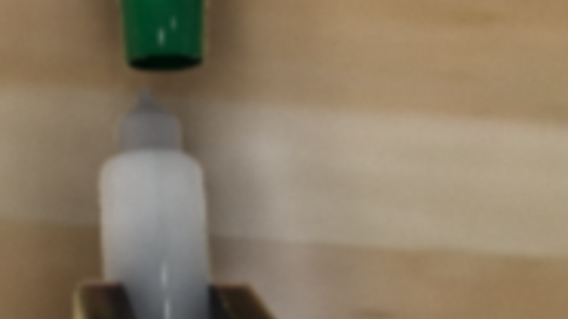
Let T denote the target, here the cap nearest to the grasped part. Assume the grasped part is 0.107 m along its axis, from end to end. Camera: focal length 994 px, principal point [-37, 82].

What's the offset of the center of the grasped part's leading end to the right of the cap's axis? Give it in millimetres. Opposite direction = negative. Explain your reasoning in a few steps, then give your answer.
Leading end at [144, 88], cap at [164, 62]
Gap along the axis ≈ 5.8 mm
Pushed straight in, it lands at [143, 57]
Its miss has a component of 21.0 px to the left
Scale that way ≈ 5.46 px/mm
Offset = 21.0 / 5.46 = 3.8 mm
So: -3.8
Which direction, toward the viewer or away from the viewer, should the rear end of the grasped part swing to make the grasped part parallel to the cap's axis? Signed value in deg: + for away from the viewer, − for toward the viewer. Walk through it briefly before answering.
If it were straight, the grasped part would be seen about 78° from end-on
It's seen about 64° from end-on
Its rear end leans 78 - 64 = 14° toward the viewer, so its leading end points away from the viewer
So: 14
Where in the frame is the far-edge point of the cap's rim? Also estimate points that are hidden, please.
[164, 70]
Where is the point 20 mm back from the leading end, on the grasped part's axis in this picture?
[151, 191]
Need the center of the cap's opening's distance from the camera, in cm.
19.1 cm
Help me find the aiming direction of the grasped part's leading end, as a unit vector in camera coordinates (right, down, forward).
[0.02, -0.89, 0.45]
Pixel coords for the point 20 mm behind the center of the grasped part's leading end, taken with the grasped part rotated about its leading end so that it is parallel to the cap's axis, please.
[147, 198]
